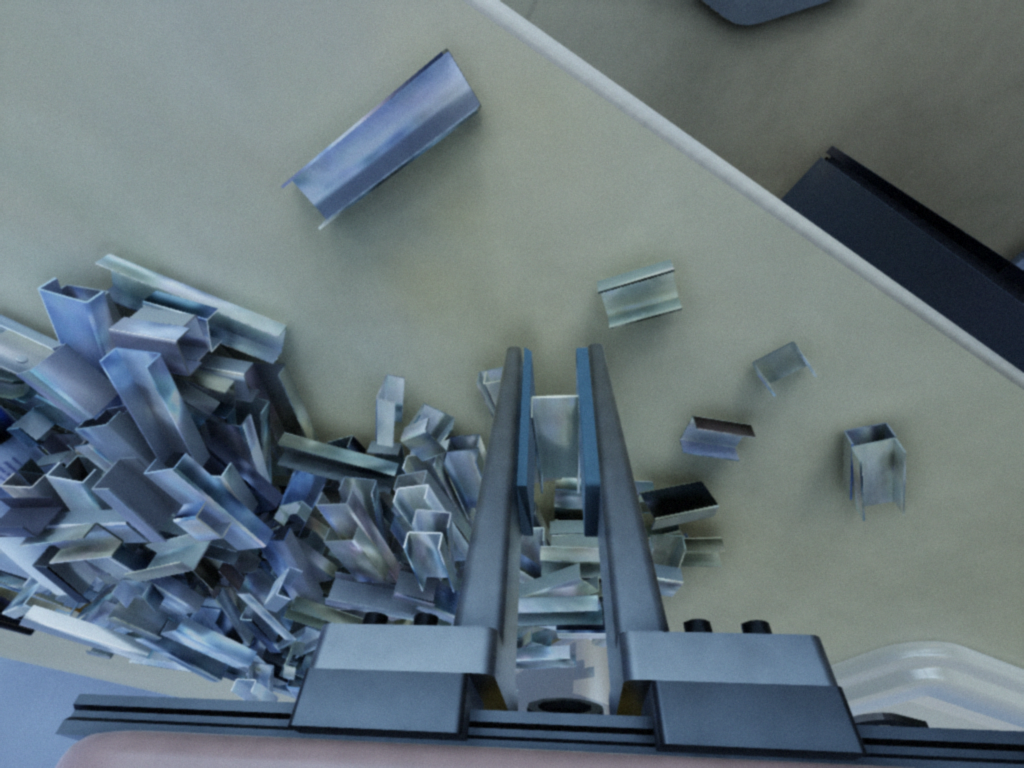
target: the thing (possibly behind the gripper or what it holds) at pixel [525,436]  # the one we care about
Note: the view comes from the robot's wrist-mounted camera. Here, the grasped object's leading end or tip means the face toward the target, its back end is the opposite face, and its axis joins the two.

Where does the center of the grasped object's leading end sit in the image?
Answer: [557, 441]
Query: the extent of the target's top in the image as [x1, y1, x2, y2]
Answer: [481, 376, 562, 484]
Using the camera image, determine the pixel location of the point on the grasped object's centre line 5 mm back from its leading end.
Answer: [558, 457]
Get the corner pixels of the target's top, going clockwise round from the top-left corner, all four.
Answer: [481, 384], [523, 376], [562, 479], [527, 484]
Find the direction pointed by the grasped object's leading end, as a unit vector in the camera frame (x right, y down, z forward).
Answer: [0.03, -0.83, 0.56]
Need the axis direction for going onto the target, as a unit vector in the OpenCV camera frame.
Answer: [0.08, -0.65, 0.75]
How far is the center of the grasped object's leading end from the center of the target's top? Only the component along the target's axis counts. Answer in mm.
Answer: 11.0 mm
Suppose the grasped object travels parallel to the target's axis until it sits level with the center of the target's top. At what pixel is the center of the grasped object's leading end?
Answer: [558, 415]
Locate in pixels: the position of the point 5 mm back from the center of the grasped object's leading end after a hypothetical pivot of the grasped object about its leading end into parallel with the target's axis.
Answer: [557, 454]
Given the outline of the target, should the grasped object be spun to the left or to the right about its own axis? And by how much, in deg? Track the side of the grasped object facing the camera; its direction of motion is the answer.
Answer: left, 12°
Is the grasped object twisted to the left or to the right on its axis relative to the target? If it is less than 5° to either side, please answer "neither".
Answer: right
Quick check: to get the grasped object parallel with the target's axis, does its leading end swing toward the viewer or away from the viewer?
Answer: away
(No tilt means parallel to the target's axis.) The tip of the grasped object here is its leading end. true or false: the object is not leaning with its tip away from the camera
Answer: true
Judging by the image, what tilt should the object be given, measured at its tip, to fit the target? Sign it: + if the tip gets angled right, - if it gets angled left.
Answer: 3°
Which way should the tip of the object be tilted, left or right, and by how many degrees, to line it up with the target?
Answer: Right, 3 degrees
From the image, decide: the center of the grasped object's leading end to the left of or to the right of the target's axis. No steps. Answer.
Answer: right
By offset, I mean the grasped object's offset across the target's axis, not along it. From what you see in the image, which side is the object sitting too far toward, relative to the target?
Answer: The right
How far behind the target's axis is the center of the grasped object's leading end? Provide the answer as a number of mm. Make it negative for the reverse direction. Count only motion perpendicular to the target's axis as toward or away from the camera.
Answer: -10.3
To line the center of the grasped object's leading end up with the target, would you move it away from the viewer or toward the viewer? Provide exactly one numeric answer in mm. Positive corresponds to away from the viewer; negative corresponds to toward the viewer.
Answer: 10.3
